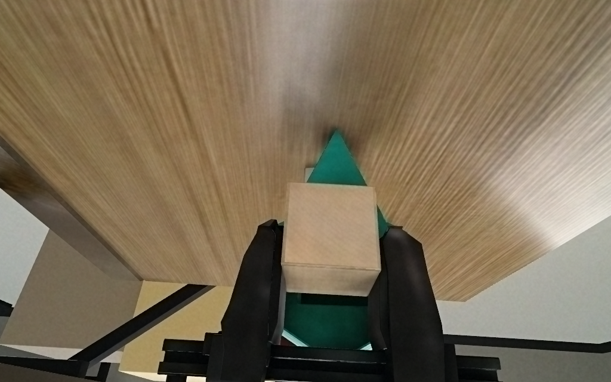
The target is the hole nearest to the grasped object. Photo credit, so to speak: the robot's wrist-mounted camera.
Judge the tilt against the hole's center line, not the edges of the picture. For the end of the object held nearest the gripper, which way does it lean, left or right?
right

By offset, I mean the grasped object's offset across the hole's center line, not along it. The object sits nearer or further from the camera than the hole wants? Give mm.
Nearer, 1.6 mm.

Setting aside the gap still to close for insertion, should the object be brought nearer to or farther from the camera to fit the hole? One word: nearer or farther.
farther

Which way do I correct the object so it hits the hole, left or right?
right

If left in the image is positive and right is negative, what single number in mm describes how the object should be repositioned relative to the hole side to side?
-3.2 mm

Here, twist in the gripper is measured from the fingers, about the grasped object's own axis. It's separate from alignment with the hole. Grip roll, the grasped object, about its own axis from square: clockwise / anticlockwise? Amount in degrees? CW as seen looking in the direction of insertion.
0.0 deg
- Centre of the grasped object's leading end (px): [327, 256]
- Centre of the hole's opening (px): [335, 269]
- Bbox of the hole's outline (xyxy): [296, 236, 374, 306]
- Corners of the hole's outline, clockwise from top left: [300, 236], [371, 238], [374, 306], [296, 303]
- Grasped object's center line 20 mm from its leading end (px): [331, 235]
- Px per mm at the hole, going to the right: 2.3
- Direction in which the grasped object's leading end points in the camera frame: [-0.01, 0.52, 0.85]
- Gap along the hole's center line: 19.0 mm
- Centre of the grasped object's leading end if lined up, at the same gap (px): [335, 253]
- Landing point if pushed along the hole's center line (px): [328, 273]
